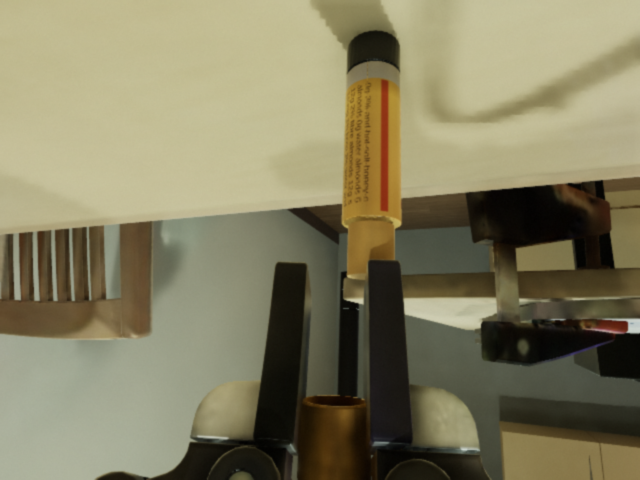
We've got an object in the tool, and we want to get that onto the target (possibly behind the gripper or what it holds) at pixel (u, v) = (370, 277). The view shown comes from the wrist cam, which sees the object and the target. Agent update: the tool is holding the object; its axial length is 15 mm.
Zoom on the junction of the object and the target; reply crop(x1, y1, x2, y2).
crop(130, 110, 500, 480)
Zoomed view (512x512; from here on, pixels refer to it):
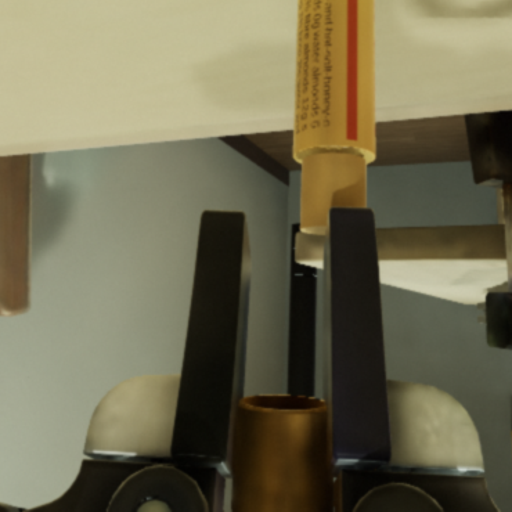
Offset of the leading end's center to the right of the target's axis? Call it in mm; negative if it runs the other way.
-7.5
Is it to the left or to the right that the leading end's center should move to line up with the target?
Right
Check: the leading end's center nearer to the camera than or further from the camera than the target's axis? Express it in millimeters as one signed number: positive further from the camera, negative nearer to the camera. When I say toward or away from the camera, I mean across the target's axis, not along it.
-5.2
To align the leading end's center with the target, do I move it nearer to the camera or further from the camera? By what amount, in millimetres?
Further, 5.2 mm
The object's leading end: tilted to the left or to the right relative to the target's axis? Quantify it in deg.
Left, 1°
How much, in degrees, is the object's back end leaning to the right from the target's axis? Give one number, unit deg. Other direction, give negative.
+1
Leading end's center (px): (284, 401)
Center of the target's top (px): (333, 231)
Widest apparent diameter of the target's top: 66 px
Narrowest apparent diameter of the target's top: 9 px
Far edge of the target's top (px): (331, 235)
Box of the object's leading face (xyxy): [235, 394, 333, 411]
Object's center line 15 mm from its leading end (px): (282, 508)
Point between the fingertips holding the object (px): (287, 238)
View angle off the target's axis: 82°
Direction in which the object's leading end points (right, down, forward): [0.03, -0.97, 0.23]
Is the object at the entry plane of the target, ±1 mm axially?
No
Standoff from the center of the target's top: 27.8 mm
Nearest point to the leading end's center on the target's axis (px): (331, 399)
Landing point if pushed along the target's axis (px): (289, 225)
